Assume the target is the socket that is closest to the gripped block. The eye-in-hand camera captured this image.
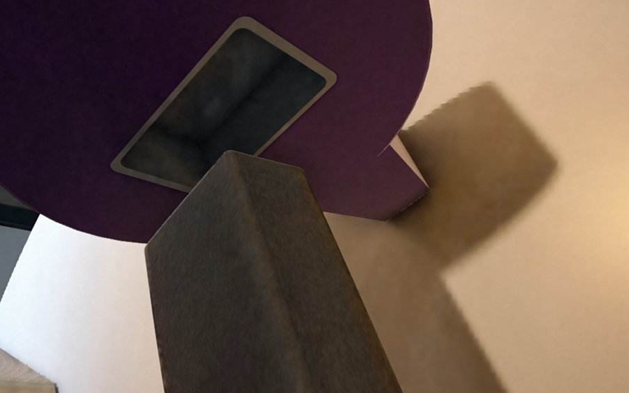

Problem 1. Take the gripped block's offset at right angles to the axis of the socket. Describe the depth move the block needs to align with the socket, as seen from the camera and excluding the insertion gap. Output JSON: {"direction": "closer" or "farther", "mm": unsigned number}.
{"direction": "closer", "mm": 20.3}
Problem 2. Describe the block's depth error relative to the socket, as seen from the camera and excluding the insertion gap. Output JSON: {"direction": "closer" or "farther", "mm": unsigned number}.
{"direction": "farther", "mm": 20.3}
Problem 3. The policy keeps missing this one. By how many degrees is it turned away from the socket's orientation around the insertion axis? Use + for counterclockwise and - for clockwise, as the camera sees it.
6°
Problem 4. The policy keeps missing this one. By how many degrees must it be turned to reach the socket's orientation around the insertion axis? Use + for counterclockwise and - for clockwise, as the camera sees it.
-6°
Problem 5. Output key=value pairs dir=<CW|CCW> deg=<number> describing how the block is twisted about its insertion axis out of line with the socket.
dir=CCW deg=6
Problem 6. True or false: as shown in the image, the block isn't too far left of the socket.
False
